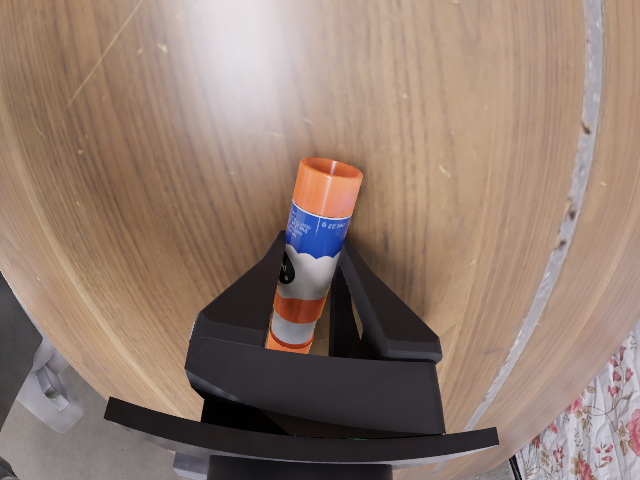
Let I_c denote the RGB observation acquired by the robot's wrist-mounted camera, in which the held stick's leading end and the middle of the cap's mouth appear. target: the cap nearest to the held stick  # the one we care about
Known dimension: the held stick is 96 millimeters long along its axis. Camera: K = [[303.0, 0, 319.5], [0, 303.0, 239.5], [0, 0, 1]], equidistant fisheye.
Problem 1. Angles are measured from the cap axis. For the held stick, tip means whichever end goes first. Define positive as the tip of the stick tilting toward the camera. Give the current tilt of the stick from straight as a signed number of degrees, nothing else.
2

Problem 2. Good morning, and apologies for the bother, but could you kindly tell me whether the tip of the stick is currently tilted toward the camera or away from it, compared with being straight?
Toward

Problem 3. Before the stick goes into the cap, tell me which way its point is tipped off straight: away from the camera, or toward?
Toward

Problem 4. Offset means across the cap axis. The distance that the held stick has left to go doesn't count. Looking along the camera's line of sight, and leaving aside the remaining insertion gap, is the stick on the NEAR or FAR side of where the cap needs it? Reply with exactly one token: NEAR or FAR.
NEAR

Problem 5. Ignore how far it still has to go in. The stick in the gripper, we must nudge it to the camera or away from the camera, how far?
Away from the camera, 4.3 mm.

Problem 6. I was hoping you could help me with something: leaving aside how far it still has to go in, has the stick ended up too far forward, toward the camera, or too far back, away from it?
forward
